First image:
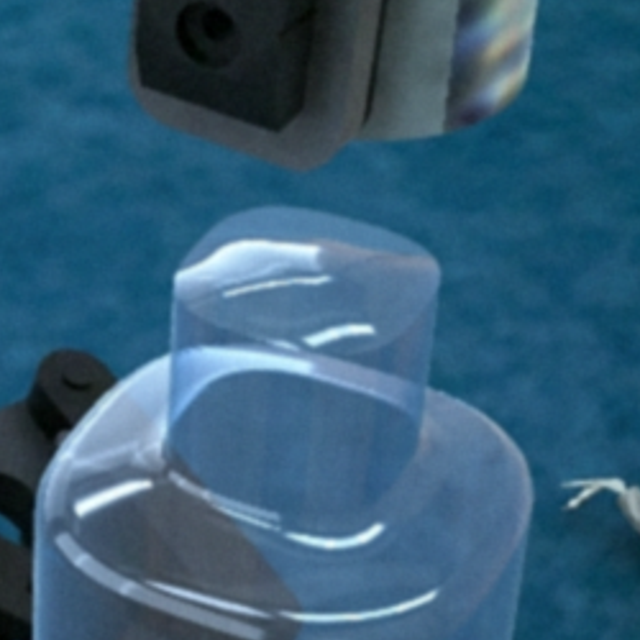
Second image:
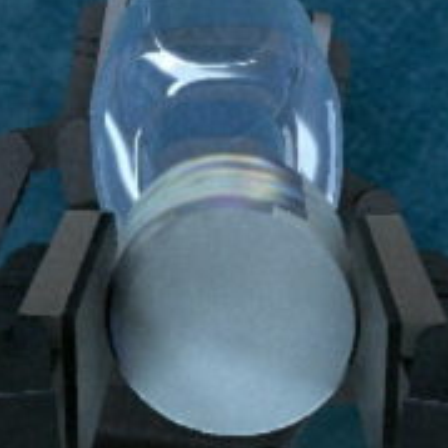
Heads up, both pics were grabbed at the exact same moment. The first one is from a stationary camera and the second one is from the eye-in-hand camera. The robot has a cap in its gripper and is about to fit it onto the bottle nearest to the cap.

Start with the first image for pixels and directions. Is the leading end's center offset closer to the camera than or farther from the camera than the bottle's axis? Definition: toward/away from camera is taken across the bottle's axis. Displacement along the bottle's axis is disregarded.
Closer
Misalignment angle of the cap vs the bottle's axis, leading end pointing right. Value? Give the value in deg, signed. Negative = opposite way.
0
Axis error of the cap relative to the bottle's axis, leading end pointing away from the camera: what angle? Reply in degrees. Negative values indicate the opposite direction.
-1
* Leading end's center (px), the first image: (350, 55)
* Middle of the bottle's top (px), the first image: (307, 276)
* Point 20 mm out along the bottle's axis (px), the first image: (319, 111)
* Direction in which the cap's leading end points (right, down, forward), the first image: [-0.01, 0.80, 0.60]
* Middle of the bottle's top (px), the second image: (218, 208)
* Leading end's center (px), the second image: (232, 262)
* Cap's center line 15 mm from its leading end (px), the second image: (233, 313)
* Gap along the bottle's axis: 28.4 mm
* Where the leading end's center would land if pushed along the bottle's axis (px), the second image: (229, 189)
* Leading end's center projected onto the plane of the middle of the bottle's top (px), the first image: (331, 294)
